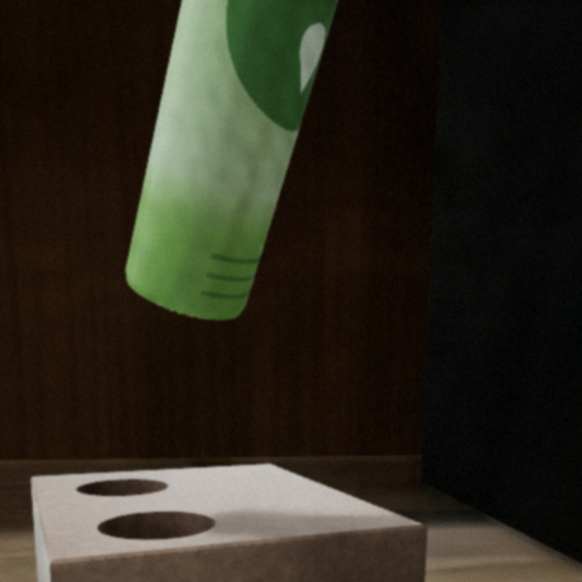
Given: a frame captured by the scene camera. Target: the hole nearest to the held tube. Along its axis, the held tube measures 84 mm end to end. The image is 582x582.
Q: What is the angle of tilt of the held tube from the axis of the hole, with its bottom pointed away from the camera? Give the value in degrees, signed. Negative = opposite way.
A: +23
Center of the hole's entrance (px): [157, 524]
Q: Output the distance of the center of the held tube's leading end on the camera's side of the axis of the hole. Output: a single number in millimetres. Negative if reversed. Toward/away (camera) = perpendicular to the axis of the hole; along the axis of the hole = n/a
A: +7
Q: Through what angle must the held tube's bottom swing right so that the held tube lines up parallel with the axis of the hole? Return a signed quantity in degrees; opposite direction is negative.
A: +14
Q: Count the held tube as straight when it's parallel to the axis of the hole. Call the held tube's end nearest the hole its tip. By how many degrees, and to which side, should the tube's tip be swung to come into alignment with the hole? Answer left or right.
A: 14 degrees, right
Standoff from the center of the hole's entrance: 38 mm
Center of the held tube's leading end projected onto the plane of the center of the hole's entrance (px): [189, 532]
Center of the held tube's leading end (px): [184, 298]
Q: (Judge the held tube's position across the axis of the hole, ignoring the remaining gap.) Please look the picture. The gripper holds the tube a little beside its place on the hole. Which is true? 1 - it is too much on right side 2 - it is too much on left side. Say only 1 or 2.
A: 1
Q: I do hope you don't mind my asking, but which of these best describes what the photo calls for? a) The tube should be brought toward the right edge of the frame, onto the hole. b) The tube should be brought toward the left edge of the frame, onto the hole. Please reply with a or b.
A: b
